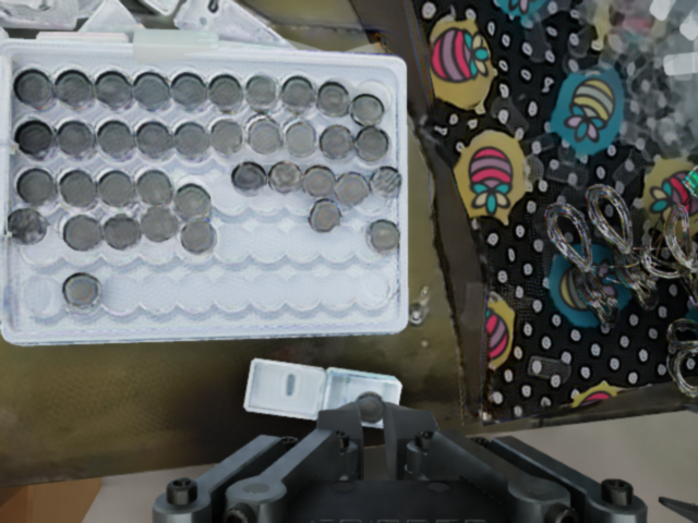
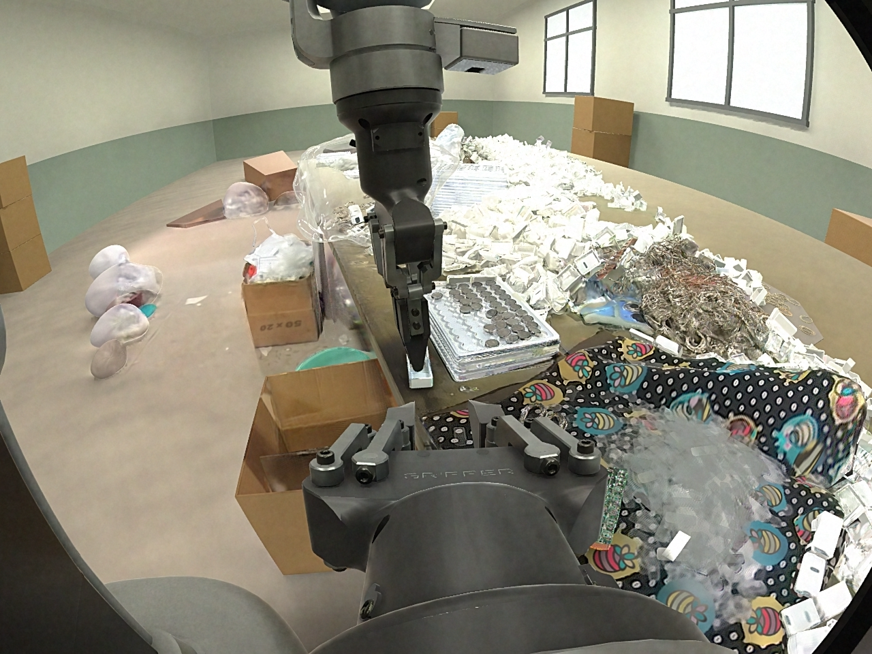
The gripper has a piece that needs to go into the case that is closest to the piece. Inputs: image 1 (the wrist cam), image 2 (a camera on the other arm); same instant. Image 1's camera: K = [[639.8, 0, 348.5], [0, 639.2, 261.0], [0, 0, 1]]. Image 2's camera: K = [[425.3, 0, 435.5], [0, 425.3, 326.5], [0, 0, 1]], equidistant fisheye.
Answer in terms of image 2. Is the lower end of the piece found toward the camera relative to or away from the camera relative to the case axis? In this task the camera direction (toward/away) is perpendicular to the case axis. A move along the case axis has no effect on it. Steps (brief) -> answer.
Image 2: leading end at [418, 367], case at [419, 368]
Image 1: leading end at [369, 406], case at [362, 400]
Let g be the gap along the axis, d the offset away from image 2's camera, and s the offset to the right in image 2
s ≈ -0.8 mm
In image 2 it looks 1.0 mm out along the axis: 0.81 g + 0.58 d = 1.0
In image 1 it looks 3.1 mm out along the axis: 0.29 g - 0.74 d - 0.61 s = 3.1
Solving: g = 2.9 mm, d = -2.4 mm
=> toward

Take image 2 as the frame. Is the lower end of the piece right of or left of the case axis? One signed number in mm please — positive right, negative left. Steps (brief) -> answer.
Leading end at [418, 367], case at [419, 368]
Gap along the axis ≈ 2.9 mm
Pushed straight in, it lands at [418, 370]
Its miss has a component of 1.1 px left
Scale that way ≈ 1.27 px/mm
Offset = 1.1 / 1.27 = 0.9 mm
=> -0.9
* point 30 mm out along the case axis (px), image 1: [379, 423]
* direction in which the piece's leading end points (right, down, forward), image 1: [-0.02, -0.09, 1.00]
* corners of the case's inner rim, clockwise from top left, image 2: [409, 360], [427, 359], [431, 377], [411, 378]
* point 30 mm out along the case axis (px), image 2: [418, 336]
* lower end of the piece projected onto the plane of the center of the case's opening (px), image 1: [367, 404]

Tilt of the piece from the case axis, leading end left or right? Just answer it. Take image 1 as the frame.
right

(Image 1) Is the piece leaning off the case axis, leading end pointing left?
no

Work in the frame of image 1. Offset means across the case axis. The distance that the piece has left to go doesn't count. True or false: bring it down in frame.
False

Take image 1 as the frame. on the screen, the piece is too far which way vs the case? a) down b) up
a

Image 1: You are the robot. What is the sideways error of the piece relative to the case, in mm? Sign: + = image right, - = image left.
+2.1 mm

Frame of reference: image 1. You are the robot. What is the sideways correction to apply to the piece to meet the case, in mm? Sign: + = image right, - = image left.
-2.1 mm
